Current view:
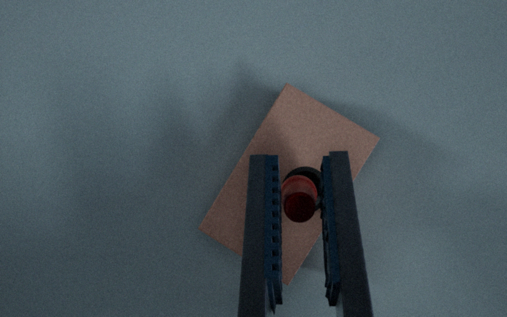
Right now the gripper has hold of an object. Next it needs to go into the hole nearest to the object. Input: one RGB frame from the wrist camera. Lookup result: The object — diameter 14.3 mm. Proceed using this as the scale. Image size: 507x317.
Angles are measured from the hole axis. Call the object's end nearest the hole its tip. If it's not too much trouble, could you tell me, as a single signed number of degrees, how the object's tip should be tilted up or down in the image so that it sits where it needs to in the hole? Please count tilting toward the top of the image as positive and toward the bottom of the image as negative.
-4°

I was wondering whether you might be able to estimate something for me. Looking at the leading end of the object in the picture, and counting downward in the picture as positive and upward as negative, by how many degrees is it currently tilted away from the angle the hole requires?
-4°

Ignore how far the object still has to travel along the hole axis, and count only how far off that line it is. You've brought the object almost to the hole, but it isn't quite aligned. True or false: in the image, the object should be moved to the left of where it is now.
False

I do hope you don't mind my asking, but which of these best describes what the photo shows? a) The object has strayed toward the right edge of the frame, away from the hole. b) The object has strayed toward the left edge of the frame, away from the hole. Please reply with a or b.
b

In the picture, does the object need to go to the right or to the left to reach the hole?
It needs to go to the right.

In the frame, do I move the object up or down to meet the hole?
up

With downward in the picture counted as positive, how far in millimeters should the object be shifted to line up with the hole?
-1 mm

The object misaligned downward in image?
Yes
